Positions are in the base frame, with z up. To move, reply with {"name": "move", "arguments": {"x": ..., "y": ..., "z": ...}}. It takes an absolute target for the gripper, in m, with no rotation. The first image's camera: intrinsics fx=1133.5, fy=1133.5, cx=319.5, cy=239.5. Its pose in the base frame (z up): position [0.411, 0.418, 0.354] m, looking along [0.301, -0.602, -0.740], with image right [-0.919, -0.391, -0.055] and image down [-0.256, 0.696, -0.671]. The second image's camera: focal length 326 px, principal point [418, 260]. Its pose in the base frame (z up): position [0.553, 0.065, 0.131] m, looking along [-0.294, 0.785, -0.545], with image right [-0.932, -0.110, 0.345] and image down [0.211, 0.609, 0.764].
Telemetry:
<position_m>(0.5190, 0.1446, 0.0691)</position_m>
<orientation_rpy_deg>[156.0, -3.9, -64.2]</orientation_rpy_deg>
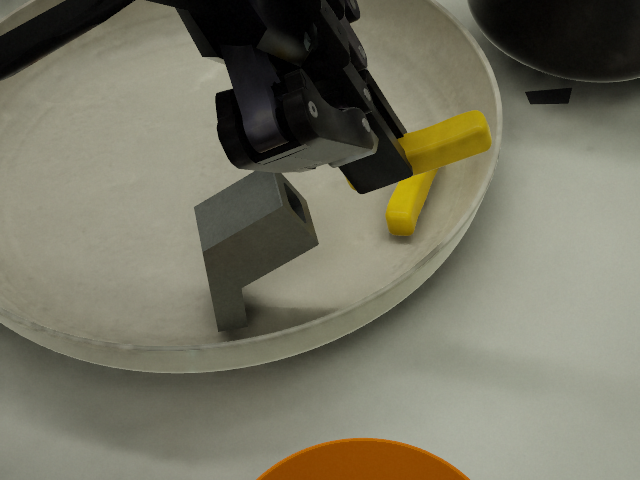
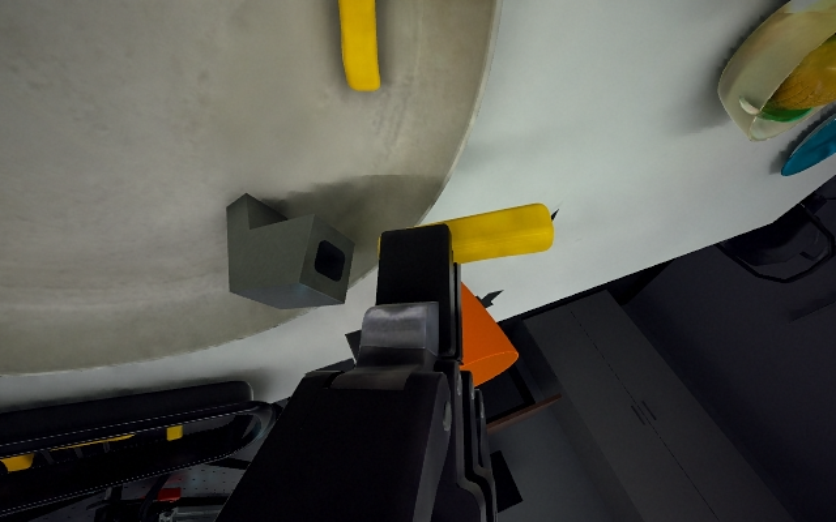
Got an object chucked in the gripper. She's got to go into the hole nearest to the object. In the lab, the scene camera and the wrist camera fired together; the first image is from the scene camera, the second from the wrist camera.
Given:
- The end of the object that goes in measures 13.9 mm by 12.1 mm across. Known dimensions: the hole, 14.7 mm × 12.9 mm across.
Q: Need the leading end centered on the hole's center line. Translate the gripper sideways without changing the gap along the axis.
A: {"name": "move", "arguments": {"x": 0.5191, "y": 0.1441, "z": 0.0687}}
